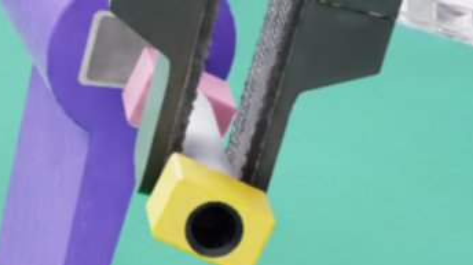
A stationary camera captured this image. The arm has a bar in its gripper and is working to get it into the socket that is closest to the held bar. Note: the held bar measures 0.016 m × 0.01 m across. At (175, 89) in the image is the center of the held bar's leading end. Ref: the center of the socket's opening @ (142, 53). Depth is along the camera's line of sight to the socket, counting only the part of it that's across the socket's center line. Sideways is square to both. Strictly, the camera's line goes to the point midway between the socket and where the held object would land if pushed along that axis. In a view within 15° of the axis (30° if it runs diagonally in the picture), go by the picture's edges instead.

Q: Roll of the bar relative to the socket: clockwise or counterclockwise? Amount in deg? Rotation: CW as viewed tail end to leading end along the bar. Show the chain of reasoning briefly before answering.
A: Across its leading end, its midline runs from (132, 70) to (217, 108)
Matched to the socket, that would run from (129, 80) to (221, 98)
So it's rolled about 14° clockwise
Answer: Clockwise, 14°
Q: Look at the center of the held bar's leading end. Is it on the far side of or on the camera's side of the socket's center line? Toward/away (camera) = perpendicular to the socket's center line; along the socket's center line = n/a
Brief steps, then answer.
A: Leading end at (175, 89), socket at (142, 53)
Gap along the axis ≈ 7.6 mm
Pushed straight in, it lands at (162, 70)
Its miss has a component of 25.6 px away from the camera
Scale that way ≈ 5.04 px/mm
Offset = 25.6 / 5.04 = 5.1 mm
Answer: Far side
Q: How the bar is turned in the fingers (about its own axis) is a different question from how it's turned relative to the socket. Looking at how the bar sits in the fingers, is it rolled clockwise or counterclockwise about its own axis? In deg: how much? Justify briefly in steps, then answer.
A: Across its leading end, its midline runs from (132, 70) to (217, 108)
Square in the fingers, that would run from (129, 79) to (220, 99)
So it's rolled about 12° clockwise
Answer: Clockwise, 12°
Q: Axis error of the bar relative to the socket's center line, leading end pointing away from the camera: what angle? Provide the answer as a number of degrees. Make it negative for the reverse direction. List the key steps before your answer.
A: Leading end at (175, 89)
50 mm back along its center line: (197, 168)
If it were straight, that would be at (264, 224)
The difference has a component of 76.4 px towards the camera
At about 5.36 px/mm, that's 76.4 / 5.36 = 14.3 mm
Its tail end leans asin(14.3 / 50) = 17° that way, so its leading end points away from the camera
Answer: 17
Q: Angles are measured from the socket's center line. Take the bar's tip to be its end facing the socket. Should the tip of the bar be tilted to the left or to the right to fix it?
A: The tip should be tilted to the left.
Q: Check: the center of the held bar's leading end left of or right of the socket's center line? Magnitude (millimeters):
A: Right, 1.2 mm
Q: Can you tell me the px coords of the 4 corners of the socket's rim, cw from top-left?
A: (101, 14), (201, 26), (184, 90), (84, 80)
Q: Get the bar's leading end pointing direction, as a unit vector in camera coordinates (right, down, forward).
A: [-0.02, -0.30, 0.95]
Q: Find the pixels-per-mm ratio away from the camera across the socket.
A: 5.1
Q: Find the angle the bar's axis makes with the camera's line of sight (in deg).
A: 15°
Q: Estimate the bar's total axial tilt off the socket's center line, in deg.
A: 17°
